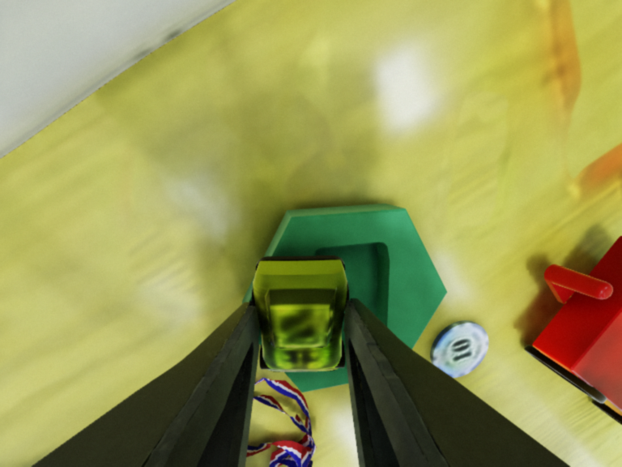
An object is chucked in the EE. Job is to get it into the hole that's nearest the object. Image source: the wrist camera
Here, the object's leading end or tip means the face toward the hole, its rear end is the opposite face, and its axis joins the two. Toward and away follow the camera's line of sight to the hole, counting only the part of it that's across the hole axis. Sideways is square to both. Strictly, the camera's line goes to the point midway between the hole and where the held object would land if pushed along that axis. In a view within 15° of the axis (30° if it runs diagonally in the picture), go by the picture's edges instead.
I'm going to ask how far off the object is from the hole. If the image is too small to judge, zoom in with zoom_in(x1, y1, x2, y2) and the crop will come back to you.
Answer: zoom_in(110, 130, 420, 440)
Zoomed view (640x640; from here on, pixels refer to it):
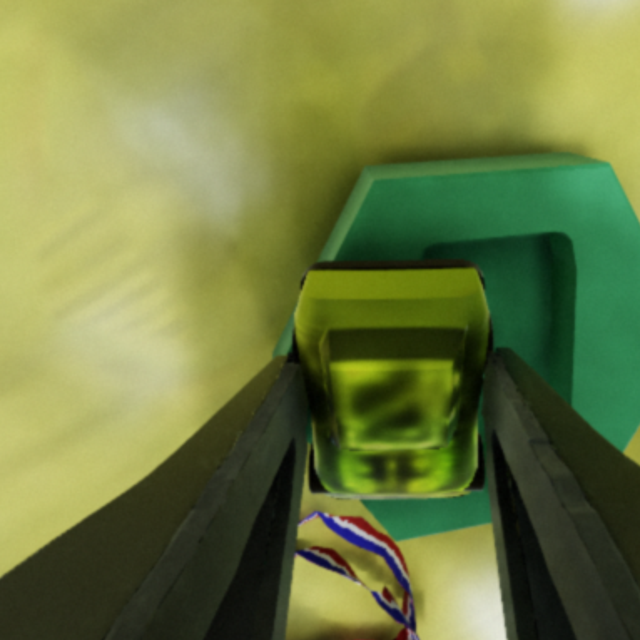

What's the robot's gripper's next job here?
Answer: Swing the object's rear end 12.9° right and 5.3° to the near side, pivoting on its leading end. Move the object 21.2 mm right and 12.5 mm to the far side. Then slide it straight in.

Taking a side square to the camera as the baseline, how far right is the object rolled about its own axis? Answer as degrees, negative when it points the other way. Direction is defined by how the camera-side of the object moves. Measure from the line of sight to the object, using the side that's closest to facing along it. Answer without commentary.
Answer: -2.3

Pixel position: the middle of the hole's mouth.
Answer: [498, 363]

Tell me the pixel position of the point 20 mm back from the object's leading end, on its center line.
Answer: [394, 467]

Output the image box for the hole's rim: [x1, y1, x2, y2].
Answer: [412, 229, 578, 489]

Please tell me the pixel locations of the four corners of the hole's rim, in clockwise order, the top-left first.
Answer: [412, 245], [578, 229], [569, 462], [423, 489]

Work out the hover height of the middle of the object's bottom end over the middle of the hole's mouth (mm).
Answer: 8.0 mm

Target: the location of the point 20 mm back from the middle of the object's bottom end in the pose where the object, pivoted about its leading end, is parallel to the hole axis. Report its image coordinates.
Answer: [414, 449]

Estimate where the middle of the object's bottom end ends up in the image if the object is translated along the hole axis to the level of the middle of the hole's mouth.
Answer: [390, 362]
